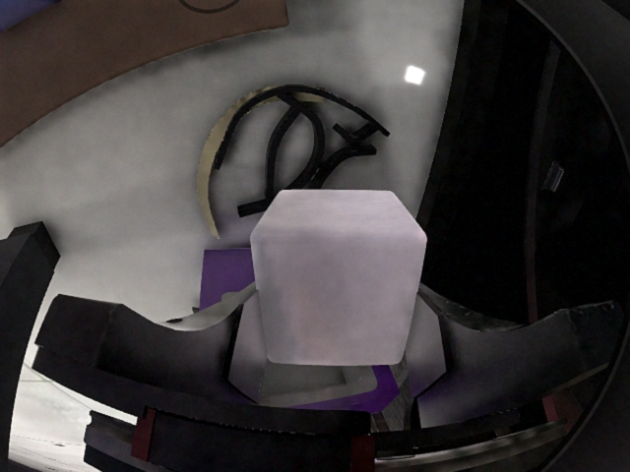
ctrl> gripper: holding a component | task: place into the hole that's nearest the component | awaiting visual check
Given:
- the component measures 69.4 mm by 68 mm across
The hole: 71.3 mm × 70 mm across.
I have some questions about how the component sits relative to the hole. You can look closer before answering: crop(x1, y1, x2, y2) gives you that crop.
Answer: crop(190, 40, 570, 420)
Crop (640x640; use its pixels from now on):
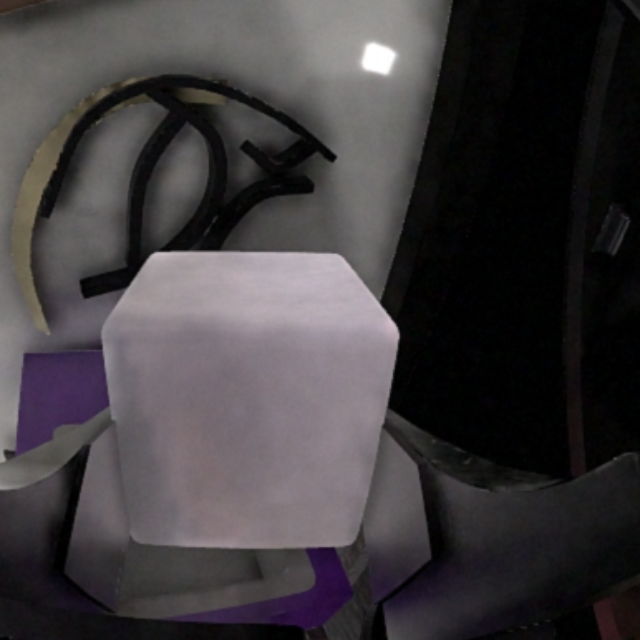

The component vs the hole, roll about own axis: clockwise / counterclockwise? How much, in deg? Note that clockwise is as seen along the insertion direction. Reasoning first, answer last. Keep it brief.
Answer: Across its leading end, its midline runs from (149, 478) to (337, 480)
Matched to the hole, that would run from (149, 496) to (329, 463)
So it's rolled about 17° clockwise
Final answer: Clockwise, 17°

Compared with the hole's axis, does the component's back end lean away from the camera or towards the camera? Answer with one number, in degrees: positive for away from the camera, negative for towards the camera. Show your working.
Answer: If it were straight, the component would be seen about 36° from end-on
It's seen about 49° from end-on
Its back end leans 49 - 36 = 13° away from the camera, so its leading end points towards the camera
Final answer: 13

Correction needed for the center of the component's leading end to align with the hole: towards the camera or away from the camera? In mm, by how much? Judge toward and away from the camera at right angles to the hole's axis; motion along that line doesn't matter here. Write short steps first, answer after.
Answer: Leading end at (243, 481), hole at (172, 505)
Gap along the axis ≈ 15.2 mm
Pushed straight in, it lands at (236, 503)
Its miss has a component of 15.9 px away from the camera
Scale that way ≈ 2.23 px/mm
Offset = 15.9 / 2.23 = 7.1 mm
Final answer: Towards, 7.1 mm

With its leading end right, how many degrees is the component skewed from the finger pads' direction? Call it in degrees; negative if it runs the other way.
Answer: 0

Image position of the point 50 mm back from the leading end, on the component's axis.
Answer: (247, 354)

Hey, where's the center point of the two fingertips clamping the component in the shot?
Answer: (246, 392)

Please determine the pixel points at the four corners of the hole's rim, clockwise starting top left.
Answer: (72, 438), (240, 426), (292, 573), (83, 603)

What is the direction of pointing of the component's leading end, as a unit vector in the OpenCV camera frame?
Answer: [0.01, 0.92, 0.39]

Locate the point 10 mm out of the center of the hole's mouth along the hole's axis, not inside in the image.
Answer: (174, 490)

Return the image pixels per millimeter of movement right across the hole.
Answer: 2.7
